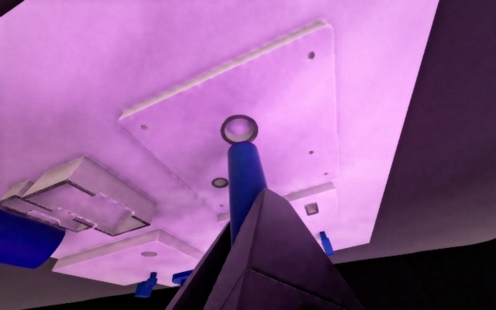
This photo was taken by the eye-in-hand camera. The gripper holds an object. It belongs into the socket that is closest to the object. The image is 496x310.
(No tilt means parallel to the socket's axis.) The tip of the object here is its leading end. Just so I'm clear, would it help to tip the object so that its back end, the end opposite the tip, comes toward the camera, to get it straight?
No
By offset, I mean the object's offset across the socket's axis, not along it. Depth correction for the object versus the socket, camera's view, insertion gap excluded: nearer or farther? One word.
nearer
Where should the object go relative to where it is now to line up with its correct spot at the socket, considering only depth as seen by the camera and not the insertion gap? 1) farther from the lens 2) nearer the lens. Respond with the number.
2
